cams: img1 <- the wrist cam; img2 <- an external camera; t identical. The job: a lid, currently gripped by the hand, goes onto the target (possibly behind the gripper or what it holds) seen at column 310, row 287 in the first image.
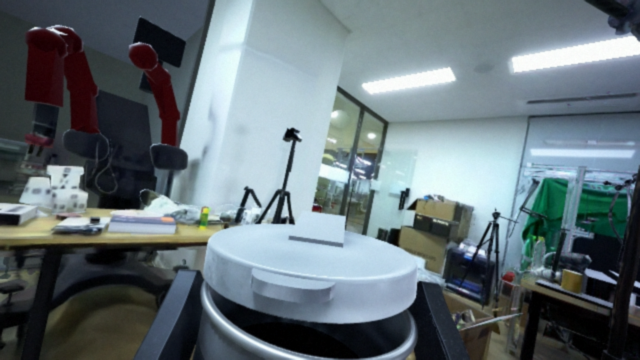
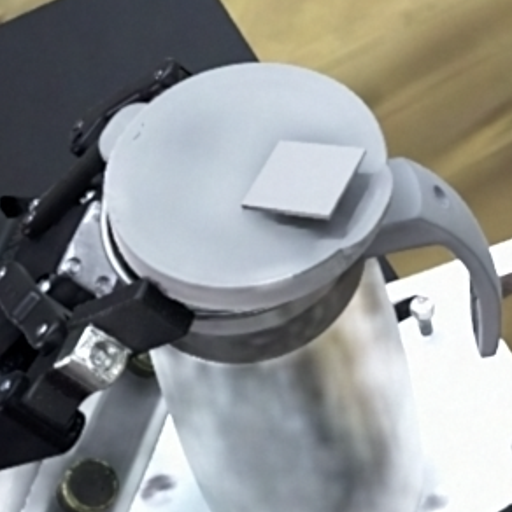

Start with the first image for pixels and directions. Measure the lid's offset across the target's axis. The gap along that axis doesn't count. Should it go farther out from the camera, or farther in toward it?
Farther in toward the camera, 7.1 mm.

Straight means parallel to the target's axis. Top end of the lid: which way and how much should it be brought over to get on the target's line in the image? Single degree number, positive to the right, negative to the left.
5°

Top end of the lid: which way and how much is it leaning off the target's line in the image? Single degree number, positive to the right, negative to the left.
-5°

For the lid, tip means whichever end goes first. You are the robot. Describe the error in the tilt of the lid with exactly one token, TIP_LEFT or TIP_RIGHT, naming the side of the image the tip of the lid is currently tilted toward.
TIP_RIGHT

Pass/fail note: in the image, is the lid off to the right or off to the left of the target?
Off to the left
